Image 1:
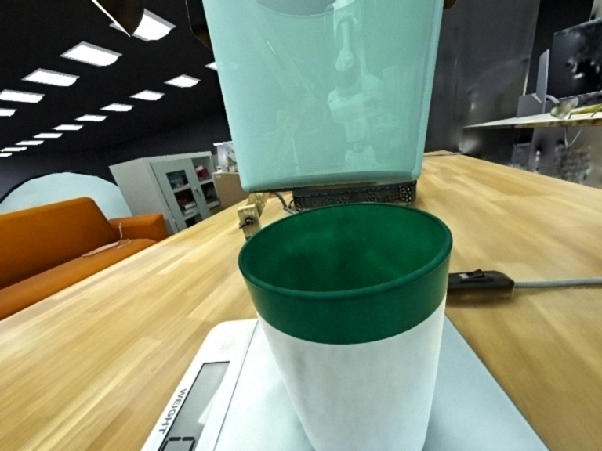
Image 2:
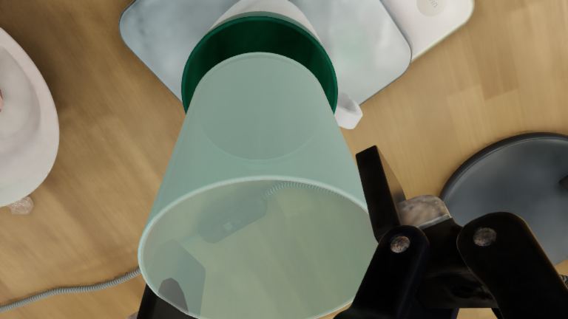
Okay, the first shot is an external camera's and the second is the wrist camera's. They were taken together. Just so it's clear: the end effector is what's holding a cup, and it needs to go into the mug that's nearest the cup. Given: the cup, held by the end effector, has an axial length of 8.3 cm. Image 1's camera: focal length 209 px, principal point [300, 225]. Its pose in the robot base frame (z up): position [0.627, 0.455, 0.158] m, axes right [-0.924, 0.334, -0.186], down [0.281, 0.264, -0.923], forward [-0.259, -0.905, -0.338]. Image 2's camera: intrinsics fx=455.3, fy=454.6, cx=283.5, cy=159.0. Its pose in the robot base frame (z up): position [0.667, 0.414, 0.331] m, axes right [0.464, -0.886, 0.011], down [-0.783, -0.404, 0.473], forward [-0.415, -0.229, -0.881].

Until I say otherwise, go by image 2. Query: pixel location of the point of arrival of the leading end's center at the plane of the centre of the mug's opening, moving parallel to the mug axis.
[260, 96]
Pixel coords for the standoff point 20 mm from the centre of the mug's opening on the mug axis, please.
[258, 113]
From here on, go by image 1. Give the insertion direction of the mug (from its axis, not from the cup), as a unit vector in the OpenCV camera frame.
[0.19, 0.92, 0.34]
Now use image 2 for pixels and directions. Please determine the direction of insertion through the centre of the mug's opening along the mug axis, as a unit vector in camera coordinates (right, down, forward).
[-0.01, -0.47, 0.88]
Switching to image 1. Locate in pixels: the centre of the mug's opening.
[334, 230]
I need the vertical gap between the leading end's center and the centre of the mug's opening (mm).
17 mm
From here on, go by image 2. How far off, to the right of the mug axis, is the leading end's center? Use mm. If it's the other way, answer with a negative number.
0
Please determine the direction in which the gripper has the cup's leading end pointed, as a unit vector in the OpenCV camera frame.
[-0.06, -0.67, 0.74]
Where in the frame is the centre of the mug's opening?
[259, 96]
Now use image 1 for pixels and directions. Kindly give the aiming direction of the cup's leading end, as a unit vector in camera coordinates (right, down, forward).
[0.06, 0.99, 0.14]
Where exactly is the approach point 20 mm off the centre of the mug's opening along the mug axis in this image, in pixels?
[326, 179]
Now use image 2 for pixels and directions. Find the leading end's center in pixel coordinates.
[259, 110]
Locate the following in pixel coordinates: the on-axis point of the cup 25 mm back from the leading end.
[260, 146]
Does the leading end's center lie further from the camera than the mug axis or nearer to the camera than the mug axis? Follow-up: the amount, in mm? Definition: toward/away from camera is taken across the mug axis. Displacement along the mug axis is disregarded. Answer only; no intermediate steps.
0 mm
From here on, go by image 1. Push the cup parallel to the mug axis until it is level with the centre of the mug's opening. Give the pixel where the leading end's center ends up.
[332, 230]
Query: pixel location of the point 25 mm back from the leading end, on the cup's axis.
[323, 114]
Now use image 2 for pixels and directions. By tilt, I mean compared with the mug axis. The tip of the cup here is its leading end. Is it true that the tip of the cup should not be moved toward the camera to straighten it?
Yes
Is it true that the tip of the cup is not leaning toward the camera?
No
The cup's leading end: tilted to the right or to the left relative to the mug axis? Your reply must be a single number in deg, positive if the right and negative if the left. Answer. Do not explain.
-4
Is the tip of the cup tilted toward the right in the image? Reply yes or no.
no
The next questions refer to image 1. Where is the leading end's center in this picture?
[326, 188]
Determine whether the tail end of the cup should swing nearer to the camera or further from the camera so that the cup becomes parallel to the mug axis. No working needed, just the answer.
Nearer
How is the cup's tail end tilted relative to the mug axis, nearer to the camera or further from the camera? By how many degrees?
Further, 13 deg
